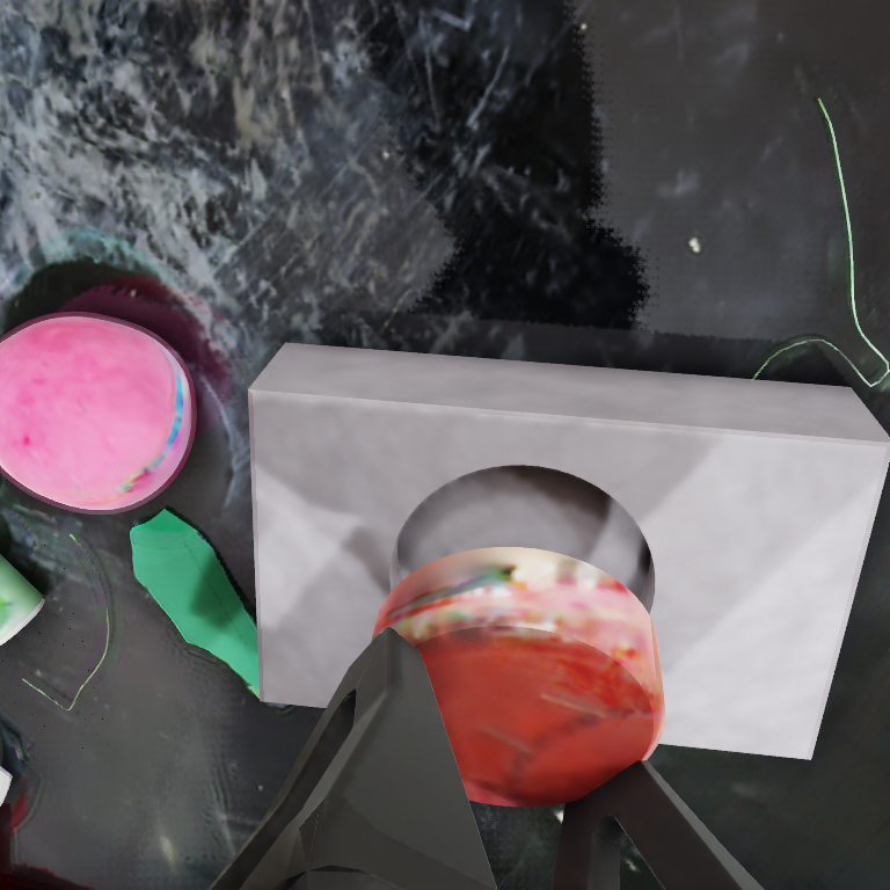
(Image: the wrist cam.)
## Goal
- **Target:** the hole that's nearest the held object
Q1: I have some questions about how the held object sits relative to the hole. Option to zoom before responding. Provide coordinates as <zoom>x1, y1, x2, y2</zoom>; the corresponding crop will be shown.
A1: <zoom>320, 330, 850, 860</zoom>
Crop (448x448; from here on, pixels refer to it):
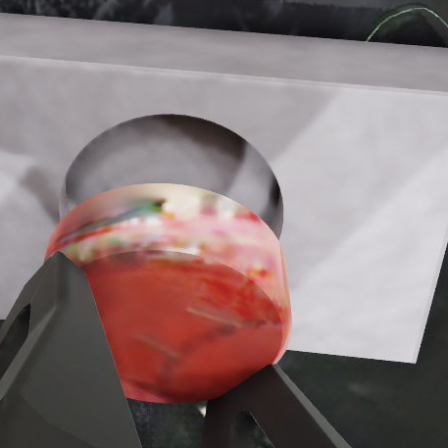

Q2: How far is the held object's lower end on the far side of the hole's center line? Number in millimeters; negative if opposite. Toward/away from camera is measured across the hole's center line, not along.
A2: 0

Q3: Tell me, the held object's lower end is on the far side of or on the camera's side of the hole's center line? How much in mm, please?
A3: 0 mm

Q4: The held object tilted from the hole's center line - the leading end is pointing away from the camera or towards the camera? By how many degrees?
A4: 12.1 degrees towards

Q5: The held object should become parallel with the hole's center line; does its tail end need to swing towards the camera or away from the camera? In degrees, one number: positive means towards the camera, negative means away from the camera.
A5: +12.1
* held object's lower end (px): (164, 265)
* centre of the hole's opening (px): (169, 215)
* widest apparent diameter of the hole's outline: 225 px
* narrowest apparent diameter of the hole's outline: 190 px
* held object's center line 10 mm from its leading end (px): (162, 301)
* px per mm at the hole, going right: 4.1
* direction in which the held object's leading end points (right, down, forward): [0.10, -0.59, 0.80]
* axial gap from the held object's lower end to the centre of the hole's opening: 21 mm
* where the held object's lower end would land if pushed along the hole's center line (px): (167, 213)
